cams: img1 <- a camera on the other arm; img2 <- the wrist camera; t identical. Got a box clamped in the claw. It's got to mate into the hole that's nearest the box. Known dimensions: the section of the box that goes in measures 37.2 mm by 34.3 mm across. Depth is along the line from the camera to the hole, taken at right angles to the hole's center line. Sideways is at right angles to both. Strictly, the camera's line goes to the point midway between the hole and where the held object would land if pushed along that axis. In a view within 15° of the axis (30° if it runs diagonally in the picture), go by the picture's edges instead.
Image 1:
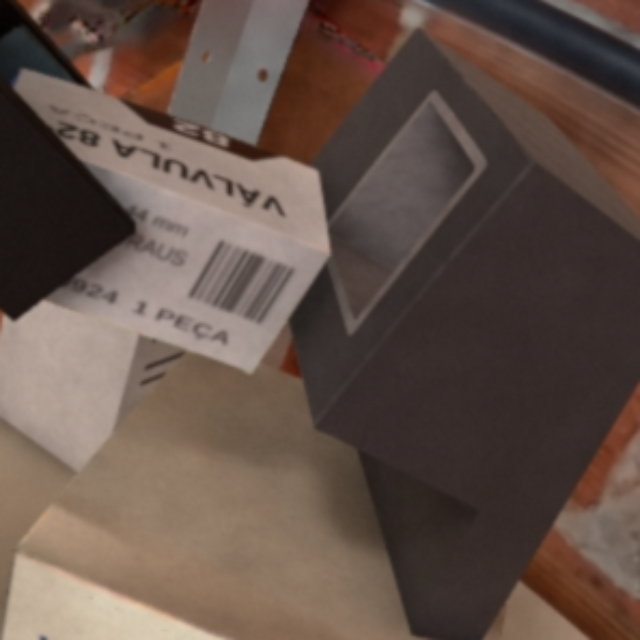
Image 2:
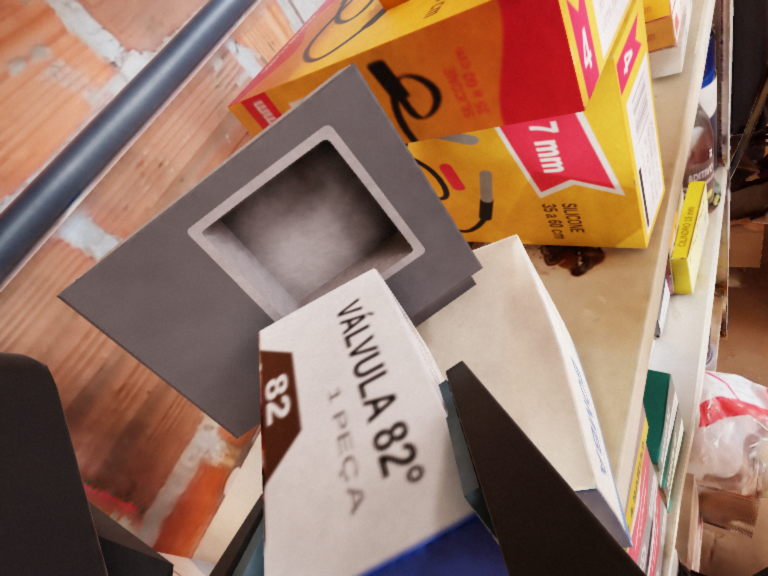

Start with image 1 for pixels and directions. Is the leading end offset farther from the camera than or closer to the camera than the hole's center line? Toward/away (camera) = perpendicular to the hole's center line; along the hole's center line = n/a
Farther
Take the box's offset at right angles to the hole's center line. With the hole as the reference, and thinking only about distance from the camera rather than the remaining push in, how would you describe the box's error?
Further from the camera than the target
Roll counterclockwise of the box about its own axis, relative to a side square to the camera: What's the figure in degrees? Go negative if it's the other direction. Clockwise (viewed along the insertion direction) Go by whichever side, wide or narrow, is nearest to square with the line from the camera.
-29
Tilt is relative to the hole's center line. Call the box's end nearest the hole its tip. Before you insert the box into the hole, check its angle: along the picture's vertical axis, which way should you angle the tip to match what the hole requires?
Down
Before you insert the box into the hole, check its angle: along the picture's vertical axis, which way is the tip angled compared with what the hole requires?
Up
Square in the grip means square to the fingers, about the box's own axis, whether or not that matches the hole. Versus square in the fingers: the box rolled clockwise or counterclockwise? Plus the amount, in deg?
Clockwise, 7°
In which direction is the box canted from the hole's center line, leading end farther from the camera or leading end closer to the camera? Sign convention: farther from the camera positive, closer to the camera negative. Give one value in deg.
-1
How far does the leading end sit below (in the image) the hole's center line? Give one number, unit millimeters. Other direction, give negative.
+23.5
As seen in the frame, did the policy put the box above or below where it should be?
Below
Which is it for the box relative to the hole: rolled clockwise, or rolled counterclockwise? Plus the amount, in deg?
Clockwise, 7°
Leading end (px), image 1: (286, 270)
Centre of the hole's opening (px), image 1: (394, 204)
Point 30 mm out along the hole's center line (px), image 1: (269, 132)
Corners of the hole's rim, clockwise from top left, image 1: (430, 100), (479, 169), (354, 321), (324, 233)
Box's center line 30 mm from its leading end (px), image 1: (158, 220)
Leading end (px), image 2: (348, 340)
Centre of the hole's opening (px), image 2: (313, 241)
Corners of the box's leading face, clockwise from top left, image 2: (257, 330), (378, 262), (427, 348), (322, 406)
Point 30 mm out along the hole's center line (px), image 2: (317, 287)
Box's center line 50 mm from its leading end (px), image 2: (392, 494)
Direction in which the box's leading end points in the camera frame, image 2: [-0.23, -0.47, 0.85]
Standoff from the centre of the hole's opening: 6.5 mm
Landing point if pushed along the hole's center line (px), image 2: (346, 329)
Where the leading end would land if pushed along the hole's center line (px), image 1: (311, 283)
